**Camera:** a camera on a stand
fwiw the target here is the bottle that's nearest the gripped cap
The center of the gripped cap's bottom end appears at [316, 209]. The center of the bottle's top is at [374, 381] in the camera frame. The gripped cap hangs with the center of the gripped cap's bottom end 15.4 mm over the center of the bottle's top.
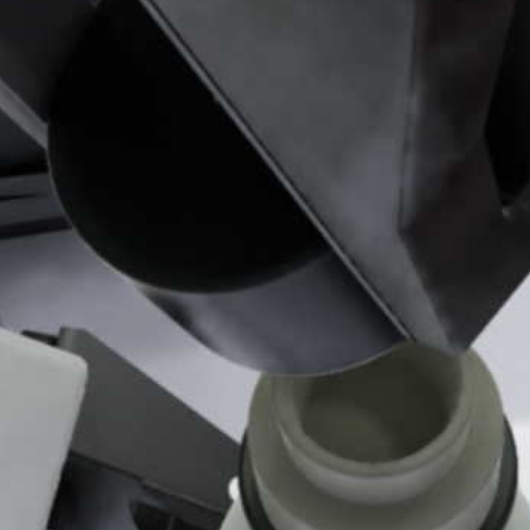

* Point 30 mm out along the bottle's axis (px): [371, 214]
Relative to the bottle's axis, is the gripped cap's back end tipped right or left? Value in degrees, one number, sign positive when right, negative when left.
-17
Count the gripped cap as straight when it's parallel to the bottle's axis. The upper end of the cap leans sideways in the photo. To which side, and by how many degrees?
Left, 17°
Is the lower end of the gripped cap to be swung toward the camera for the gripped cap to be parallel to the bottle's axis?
Yes
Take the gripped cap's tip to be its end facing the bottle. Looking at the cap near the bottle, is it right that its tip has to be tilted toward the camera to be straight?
Yes
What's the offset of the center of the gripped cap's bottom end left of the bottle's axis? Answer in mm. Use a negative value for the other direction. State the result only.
4.4
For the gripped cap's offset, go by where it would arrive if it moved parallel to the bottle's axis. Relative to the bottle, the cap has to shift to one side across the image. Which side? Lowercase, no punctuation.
right
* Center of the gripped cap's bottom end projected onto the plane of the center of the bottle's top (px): [322, 293]
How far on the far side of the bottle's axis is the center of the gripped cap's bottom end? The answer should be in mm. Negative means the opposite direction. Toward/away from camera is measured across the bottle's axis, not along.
9.3
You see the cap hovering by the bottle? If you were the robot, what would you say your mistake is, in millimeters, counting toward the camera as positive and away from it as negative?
-9.3 mm
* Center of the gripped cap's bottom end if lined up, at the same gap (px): [373, 303]
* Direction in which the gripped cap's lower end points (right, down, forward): [0.35, 0.22, 0.91]
